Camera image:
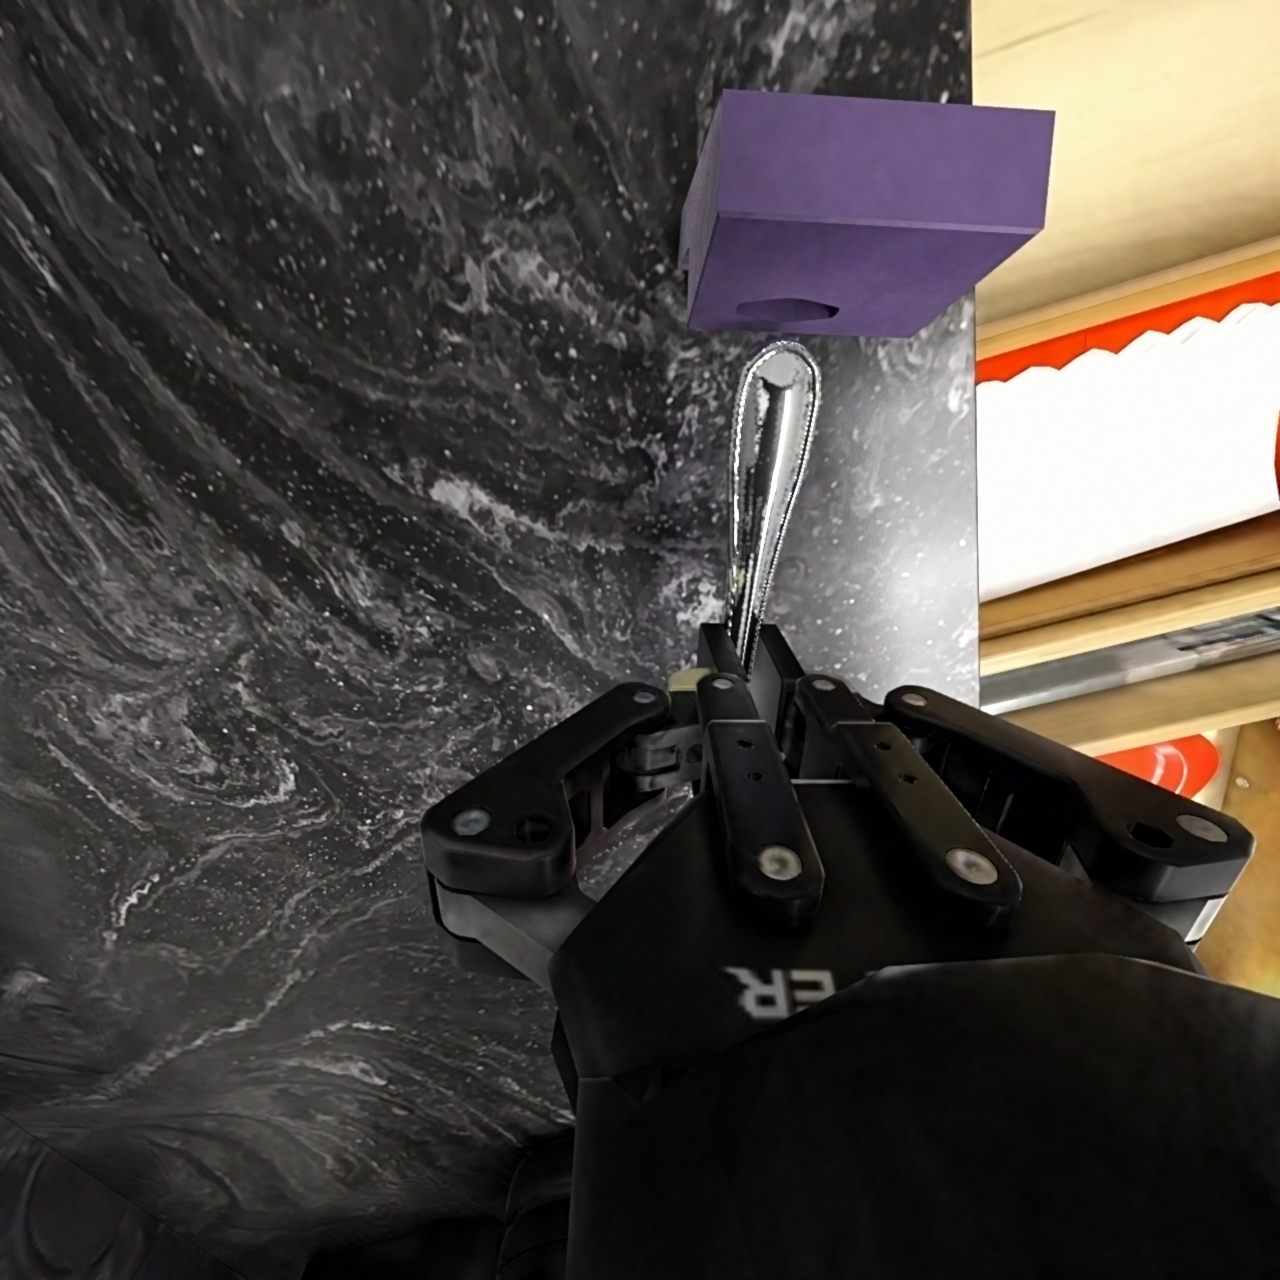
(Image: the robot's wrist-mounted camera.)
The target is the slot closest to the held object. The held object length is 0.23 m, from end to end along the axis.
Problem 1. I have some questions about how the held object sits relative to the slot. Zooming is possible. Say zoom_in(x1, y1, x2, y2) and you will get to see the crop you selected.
zoom_in(630, 290, 1050, 710)
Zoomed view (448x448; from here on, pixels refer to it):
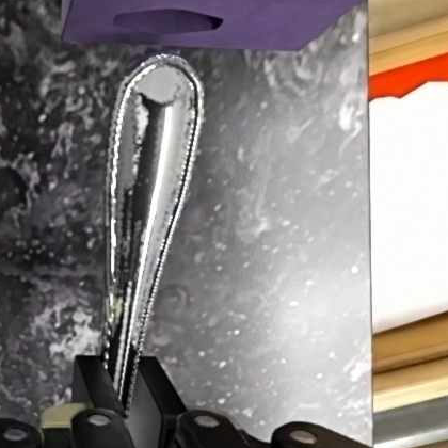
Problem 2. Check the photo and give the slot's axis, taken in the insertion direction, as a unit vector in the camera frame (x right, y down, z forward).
[0.03, -0.99, -0.11]
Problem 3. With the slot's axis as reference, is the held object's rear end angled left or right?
left
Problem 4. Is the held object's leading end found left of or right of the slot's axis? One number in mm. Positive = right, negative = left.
-0.1
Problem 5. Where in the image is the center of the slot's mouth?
x=167, y=22
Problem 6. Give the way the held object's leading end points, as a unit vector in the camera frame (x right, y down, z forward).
[0.02, -0.84, -0.54]
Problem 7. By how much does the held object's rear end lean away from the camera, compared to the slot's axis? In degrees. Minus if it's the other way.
26
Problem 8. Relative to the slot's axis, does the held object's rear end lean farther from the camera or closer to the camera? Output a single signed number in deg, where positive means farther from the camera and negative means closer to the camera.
26
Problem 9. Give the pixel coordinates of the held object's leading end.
x=165, y=51
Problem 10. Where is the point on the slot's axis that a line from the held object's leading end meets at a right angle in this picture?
x=165, y=51
